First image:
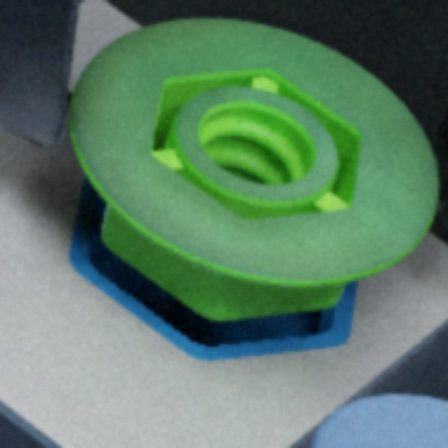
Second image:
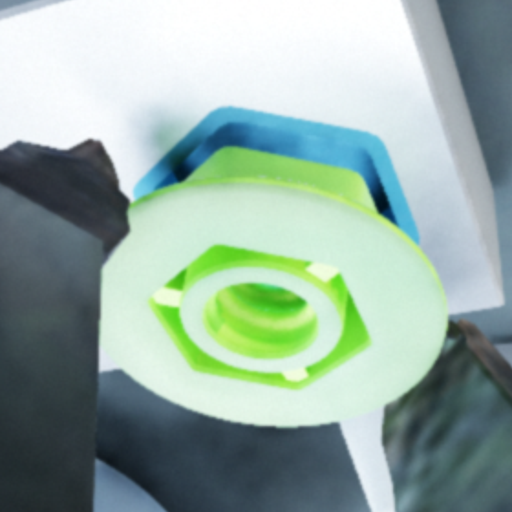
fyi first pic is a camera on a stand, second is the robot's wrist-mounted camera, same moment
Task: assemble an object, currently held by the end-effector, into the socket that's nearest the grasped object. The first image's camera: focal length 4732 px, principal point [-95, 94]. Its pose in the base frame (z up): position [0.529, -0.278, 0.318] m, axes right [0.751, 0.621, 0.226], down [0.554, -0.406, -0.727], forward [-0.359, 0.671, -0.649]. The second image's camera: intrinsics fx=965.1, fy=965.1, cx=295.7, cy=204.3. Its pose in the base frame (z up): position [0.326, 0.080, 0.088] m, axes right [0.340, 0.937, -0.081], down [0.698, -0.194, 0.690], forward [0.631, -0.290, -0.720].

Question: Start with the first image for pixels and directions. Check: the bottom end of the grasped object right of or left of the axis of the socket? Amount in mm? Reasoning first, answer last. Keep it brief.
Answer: Leading end at [226, 230], socket at [217, 249]
Gap along the axis ≈ 2.9 mm
Pushed straight in, it lands at [218, 251]
Its miss has a component of 1.2 px right
Scale that way ≈ 10.2 px/mm
Offset = 1.2 / 10.2 = 0.1 mm
Answer: right, 0.1 mm
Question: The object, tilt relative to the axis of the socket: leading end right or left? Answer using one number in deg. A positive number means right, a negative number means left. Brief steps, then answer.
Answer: Leading end at [226, 230]
10 mm back along its center line: [252, 157]
If it were straight, that would be at [253, 157]
The difference has a component of 1.9 px left
At about 10.39 px/mm, that's 1.9 / 10.39 = 0.2 mm
Its rear end leans asin(0.2 / 10) = 1° that way, so its leading end points right
Answer: 1
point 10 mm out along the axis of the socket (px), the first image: [245, 176]
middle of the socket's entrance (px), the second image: [277, 217]
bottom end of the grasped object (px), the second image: [274, 237]
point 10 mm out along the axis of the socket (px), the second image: [268, 285]
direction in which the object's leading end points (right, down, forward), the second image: [0.10, -0.68, 0.73]
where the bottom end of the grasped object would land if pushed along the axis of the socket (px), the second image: [276, 219]
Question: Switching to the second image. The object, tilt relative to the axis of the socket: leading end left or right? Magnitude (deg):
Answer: right, 1 degree
